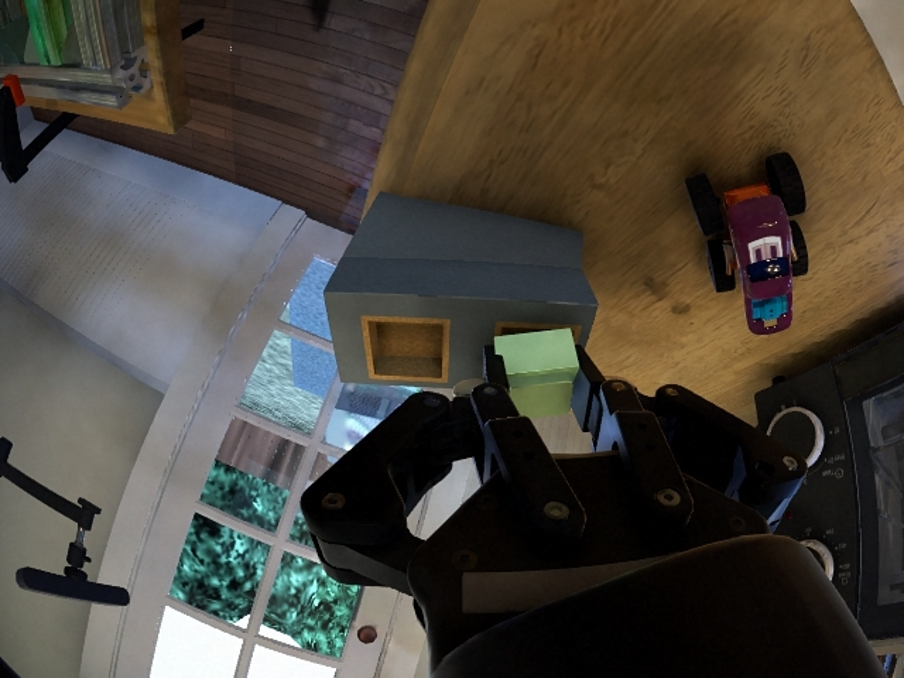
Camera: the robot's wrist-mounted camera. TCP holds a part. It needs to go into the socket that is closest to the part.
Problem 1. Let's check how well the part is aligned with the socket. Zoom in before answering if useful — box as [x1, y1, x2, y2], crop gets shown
[470, 270, 620, 420]
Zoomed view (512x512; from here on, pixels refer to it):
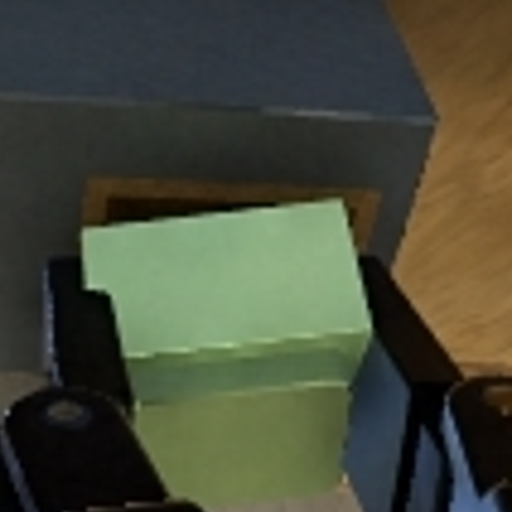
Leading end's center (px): x=215, y=292
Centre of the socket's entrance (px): x=214, y=297
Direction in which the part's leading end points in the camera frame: [0.01, -0.77, 0.64]
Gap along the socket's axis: 4 mm
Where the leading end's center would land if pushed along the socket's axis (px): x=211, y=270

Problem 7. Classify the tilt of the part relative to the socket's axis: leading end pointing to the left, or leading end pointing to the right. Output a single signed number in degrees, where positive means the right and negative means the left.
1.8

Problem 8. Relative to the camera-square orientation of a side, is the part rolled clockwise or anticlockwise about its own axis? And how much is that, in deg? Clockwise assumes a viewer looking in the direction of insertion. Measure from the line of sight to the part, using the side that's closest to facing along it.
3.9° clockwise

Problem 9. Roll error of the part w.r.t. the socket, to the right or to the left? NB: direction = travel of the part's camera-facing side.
Left

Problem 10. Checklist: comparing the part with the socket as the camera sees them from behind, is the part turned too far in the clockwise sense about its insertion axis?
No

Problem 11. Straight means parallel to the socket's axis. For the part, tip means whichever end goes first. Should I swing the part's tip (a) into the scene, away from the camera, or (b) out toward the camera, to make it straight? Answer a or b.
a

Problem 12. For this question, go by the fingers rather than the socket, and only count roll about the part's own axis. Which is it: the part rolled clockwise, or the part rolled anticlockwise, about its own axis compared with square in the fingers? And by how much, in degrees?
9.3° anticlockwise

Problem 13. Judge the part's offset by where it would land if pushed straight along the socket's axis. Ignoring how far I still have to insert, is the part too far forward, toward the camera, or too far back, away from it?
It's too far forward.

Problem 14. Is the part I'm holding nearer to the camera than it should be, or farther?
It's nearer than it should be.
